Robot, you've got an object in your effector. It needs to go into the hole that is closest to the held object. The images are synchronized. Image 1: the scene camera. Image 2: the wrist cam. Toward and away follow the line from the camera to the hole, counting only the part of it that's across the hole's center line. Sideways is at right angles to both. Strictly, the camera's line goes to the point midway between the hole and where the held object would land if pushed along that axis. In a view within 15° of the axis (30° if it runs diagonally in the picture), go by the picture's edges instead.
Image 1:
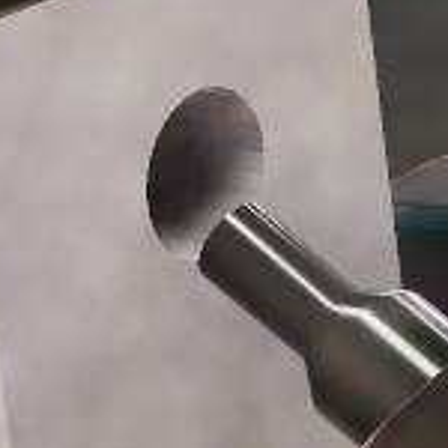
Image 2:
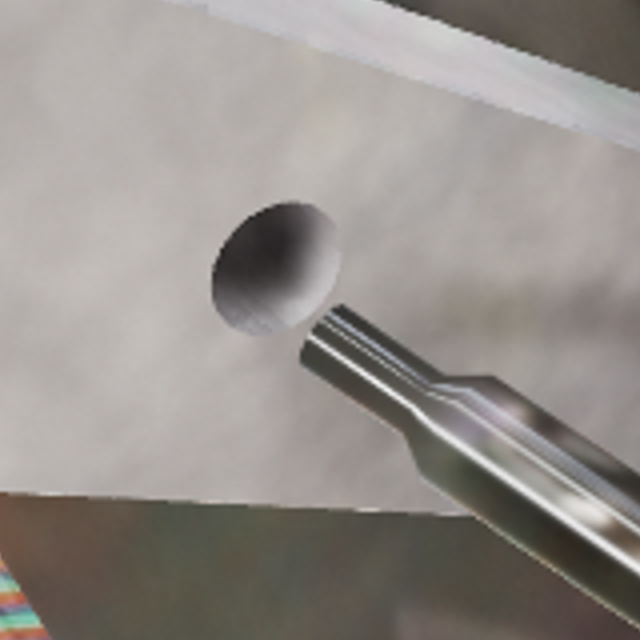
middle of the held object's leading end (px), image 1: (232, 241)
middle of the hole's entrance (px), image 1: (205, 173)
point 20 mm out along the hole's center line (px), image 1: (442, 222)
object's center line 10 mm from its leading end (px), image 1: (337, 328)
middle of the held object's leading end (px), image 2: (323, 336)
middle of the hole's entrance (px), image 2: (277, 269)
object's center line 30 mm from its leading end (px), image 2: (636, 548)
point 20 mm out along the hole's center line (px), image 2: (430, 394)
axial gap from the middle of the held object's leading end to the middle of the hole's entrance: 5 mm
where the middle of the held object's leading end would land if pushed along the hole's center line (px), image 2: (291, 309)
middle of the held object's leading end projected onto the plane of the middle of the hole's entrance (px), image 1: (180, 229)
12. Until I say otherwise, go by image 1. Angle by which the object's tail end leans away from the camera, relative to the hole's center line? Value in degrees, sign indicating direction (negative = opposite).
8
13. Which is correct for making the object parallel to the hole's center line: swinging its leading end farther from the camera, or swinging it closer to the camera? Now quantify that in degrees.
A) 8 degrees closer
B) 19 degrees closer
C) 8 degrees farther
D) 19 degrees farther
C
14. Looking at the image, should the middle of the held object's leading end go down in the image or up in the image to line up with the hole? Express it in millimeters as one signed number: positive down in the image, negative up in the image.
-4
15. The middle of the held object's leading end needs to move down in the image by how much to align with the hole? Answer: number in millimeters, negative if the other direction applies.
-4
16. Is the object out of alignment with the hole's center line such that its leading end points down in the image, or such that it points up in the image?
up
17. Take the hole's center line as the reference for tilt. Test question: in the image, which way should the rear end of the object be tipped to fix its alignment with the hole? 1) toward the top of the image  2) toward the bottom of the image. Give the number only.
1
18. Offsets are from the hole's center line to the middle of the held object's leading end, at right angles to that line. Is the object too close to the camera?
Yes.
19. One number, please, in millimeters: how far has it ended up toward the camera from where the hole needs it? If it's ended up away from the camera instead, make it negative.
+1 mm
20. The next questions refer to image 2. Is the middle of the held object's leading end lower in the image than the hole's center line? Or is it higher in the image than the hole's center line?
lower
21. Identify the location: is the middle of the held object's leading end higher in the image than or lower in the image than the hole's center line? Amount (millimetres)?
lower, 2 mm
